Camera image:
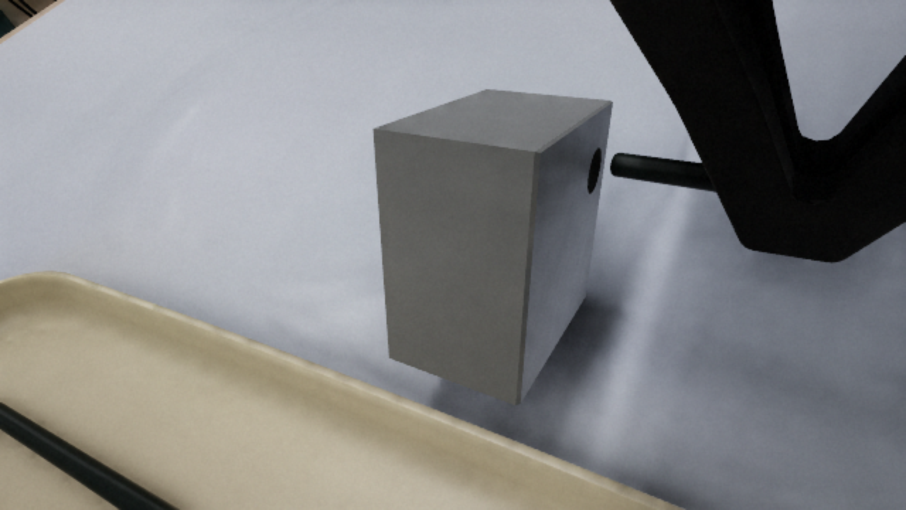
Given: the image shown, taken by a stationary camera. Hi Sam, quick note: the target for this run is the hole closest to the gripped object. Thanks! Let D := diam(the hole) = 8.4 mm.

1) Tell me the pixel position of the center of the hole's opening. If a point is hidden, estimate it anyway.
(594, 171)
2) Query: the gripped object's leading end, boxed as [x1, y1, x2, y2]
[608, 151, 615, 175]
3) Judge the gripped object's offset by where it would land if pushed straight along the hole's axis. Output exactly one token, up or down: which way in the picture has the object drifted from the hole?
up
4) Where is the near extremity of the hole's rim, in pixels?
(589, 170)
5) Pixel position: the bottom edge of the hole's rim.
(590, 194)
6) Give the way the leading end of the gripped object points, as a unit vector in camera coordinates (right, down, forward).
[-0.87, -0.22, 0.44]
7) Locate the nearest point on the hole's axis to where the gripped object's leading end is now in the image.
(608, 173)
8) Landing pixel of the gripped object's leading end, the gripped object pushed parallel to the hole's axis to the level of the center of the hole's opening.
(598, 161)
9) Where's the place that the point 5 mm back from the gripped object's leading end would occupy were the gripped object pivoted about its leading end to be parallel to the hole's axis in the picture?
(640, 167)
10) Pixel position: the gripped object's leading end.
(611, 163)
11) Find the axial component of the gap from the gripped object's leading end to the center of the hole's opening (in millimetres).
2 mm
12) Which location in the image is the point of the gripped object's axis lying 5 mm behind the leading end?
(640, 167)
